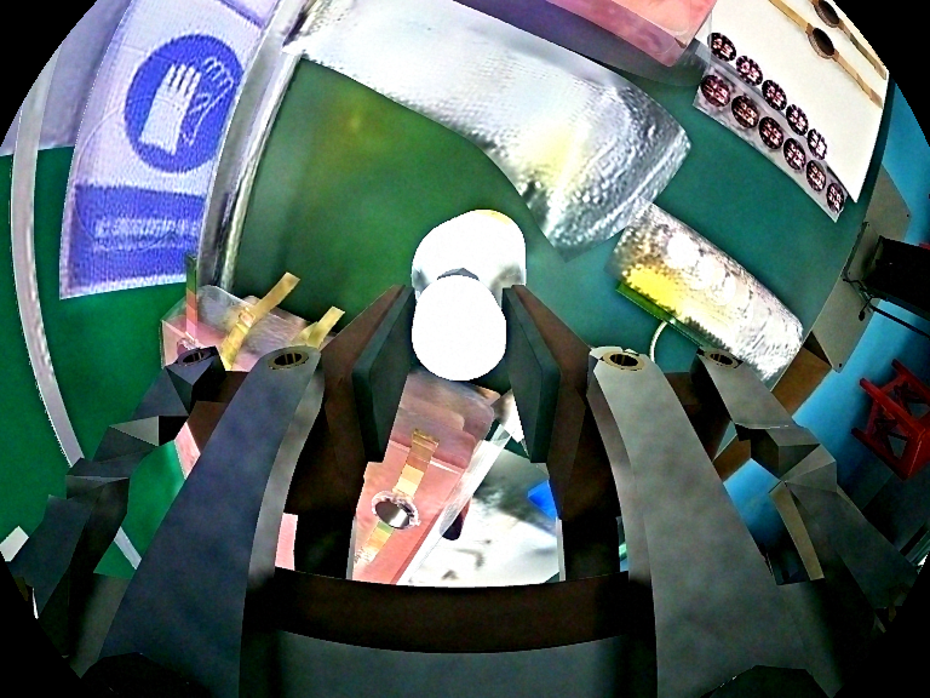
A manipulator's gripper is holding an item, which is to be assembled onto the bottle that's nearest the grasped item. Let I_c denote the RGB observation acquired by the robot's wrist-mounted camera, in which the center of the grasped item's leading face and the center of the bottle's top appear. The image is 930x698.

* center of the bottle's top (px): (452, 295)
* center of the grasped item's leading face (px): (456, 317)
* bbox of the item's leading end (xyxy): [415, 275, 498, 355]
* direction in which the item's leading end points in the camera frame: [-0.02, -0.39, 0.92]
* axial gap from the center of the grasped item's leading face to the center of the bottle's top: 53 mm
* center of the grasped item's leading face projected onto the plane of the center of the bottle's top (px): (483, 285)
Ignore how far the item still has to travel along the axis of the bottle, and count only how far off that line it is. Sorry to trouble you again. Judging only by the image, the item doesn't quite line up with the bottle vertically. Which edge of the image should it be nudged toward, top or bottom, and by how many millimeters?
Bottom, 6 mm
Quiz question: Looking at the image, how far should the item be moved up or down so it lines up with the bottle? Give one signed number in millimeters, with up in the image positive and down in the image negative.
-6 mm
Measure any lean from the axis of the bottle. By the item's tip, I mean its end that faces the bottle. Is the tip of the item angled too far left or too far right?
Too far left
